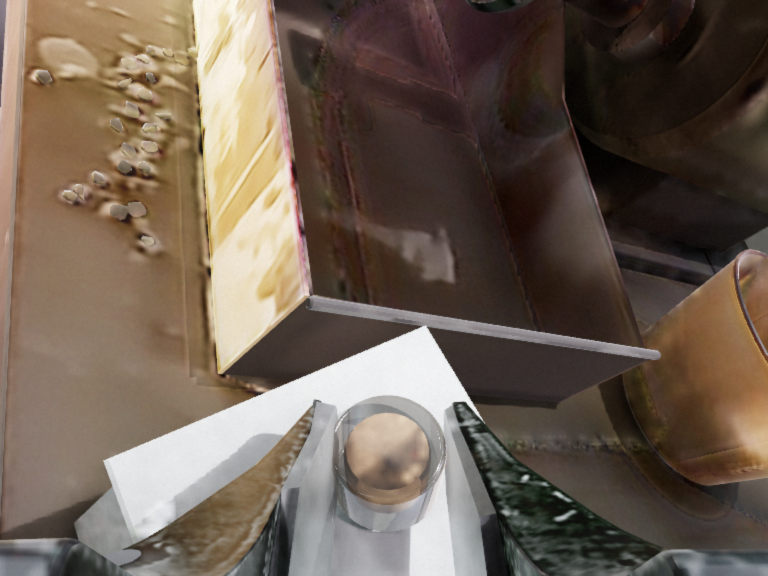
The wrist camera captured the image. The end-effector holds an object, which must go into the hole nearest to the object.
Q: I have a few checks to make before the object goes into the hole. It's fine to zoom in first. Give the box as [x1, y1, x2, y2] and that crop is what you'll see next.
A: [240, 246, 570, 576]
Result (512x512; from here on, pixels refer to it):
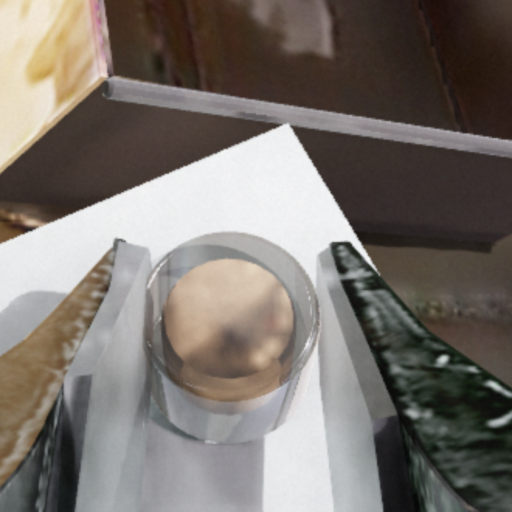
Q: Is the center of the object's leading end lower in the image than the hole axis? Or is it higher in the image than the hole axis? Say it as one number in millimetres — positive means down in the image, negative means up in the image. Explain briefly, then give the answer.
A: Leading end at (227, 359), hole at (211, 338)
Gap along the axis ≈ 3.7 mm
Pushed straight in, it lands at (222, 366)
Its miss has a component of 26.8 px down in the image
Scale that way ≈ 6.7 px/mm
Offset = 26.8 / 6.7 = 4.0 mm
Answer: 4.0
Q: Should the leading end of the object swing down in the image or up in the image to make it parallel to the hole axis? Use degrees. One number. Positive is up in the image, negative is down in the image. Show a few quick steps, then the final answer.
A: Leading end at (227, 359)
10 mm back along its center line: (228, 330)
If it were straight, that would be at (242, 340)
The difference has a component of 10.0 px up in the image
At about 7.2 px/mm, that's 10.0 / 7.2 = 1.4 mm
Its rear end leans asin(1.4 / 10) = 8° that way, so its leading end points down in the image
Answer: 8
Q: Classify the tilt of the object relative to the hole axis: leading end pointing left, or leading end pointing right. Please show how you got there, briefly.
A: Leading end at (227, 359)
10 mm back along its center line: (228, 330)
If it were straight, that would be at (242, 340)
The difference has a component of 13.3 px left
At about 7.12 px/mm, that's 13.3 / 7.12 = 1.9 mm
Its rear end leans asin(1.9 / 10) = 11° that way, so its leading end points right
Answer: right
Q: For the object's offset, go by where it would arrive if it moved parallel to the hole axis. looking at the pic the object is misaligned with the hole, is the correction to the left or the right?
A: to the left
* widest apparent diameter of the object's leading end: 169 px
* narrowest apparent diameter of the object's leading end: 161 px
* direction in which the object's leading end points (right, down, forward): [-0.01, 0.62, 0.78]
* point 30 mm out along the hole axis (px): (255, 272)
